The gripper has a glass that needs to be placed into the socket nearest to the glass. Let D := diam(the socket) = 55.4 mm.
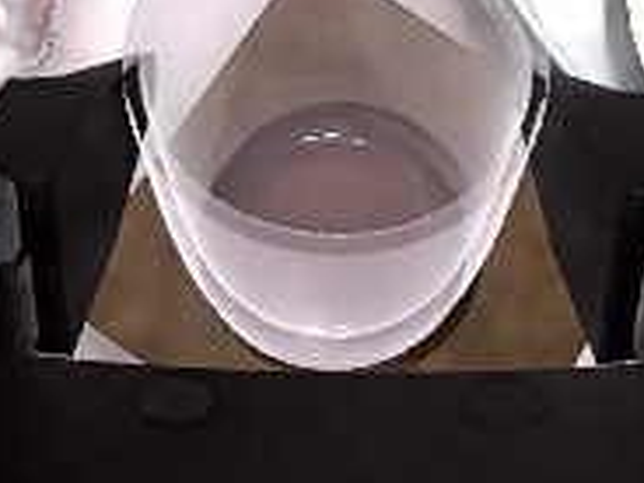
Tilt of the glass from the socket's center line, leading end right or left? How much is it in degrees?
Right, 3°

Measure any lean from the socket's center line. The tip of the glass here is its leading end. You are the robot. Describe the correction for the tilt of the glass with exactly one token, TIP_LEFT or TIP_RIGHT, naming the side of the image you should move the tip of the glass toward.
TIP_LEFT

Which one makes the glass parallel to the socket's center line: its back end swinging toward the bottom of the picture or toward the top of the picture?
Down
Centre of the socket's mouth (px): (343, 243)
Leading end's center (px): (332, 243)
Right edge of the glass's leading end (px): (465, 241)
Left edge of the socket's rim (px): (198, 239)
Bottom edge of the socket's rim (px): (342, 384)
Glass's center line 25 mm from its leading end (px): (333, 188)
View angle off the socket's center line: 4°
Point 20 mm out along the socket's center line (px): (351, 243)

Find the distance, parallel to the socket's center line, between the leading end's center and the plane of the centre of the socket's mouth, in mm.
Hard to tell from nearly end-on: roughly 0 to 15 mm. A look from the side would settle it.
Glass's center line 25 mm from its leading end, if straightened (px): (341, 243)
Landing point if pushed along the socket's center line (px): (328, 243)
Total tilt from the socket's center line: 21°
